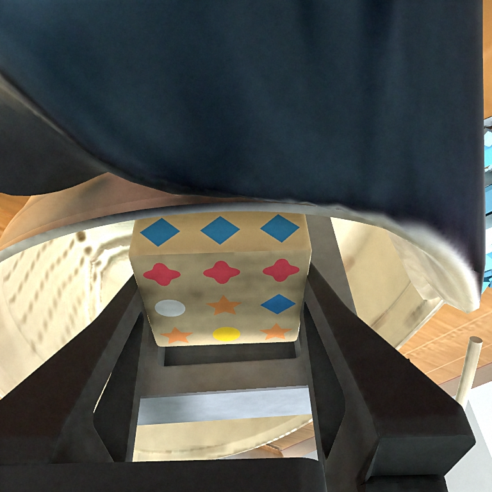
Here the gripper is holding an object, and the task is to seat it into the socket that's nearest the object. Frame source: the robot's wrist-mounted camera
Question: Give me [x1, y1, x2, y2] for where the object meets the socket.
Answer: [100, 150, 360, 410]
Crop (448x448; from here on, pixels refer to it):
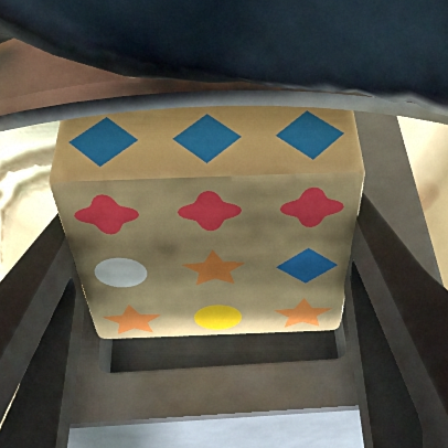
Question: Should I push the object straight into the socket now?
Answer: No. Shift the object 3.1 mm towards the camera. Then guide it straight in.
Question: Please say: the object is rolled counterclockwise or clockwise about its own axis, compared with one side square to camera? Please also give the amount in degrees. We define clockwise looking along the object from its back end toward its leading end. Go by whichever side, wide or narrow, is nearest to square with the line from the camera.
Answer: 3° clockwise
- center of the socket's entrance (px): (219, 261)
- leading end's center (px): (218, 239)
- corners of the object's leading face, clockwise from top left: (118, 162), (316, 156), (339, 332), (98, 342)
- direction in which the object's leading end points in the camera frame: [0.01, 0.67, 0.74]
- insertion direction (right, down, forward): [0.01, 0.67, 0.74]
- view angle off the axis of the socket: 35°
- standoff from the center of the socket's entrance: 5.3 mm
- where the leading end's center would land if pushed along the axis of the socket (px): (219, 251)
